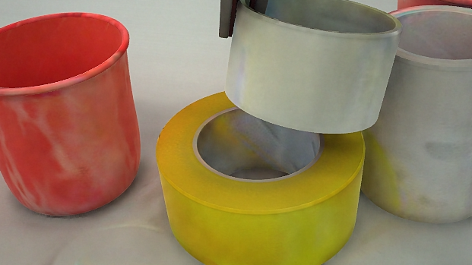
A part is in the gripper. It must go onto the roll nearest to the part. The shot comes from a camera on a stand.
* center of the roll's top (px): (257, 139)
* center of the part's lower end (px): (299, 98)
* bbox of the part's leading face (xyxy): [224, 70, 377, 133]
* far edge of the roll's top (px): (259, 86)
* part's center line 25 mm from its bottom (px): (308, 59)
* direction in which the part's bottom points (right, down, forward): [-0.11, 0.91, 0.40]
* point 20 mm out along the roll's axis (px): (256, 114)
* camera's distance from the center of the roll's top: 37.1 cm
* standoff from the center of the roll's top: 38 mm
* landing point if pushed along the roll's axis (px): (299, 149)
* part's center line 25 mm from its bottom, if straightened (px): (300, 61)

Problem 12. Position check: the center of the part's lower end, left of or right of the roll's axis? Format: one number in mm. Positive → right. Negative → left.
26

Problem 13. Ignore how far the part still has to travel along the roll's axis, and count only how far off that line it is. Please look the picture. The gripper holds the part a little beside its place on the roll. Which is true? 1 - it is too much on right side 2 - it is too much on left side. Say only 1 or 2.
1

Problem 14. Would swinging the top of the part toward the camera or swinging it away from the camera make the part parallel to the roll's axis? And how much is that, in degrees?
10° toward

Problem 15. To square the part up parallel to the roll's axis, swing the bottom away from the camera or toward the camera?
away

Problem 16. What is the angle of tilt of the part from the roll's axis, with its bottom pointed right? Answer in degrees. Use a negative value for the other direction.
-11

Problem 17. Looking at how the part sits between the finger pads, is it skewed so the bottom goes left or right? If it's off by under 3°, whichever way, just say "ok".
ok

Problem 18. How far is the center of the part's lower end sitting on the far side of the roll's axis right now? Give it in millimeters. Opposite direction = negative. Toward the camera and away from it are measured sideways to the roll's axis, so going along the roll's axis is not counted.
-10
